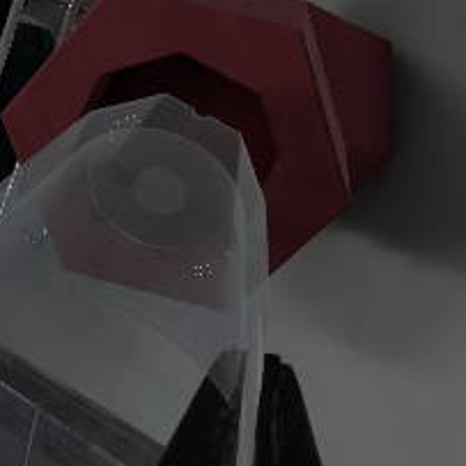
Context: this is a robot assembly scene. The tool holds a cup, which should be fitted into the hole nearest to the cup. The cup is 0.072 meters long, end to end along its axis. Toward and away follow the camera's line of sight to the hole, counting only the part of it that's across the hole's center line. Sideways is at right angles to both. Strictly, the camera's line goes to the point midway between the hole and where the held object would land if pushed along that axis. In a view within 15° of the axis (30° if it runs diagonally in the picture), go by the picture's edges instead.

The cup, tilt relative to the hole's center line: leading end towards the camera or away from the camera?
towards

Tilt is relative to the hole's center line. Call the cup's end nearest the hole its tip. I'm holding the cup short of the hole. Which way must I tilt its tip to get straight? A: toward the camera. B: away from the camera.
B
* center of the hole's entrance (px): (173, 160)
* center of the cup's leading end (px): (163, 184)
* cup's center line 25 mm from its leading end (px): (133, 249)
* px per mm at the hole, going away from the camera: 3.6
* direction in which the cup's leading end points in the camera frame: [0.18, -0.47, 0.86]
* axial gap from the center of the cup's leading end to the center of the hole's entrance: 1.50 cm
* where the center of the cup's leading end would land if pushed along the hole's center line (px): (174, 161)
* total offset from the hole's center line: 0.06 cm
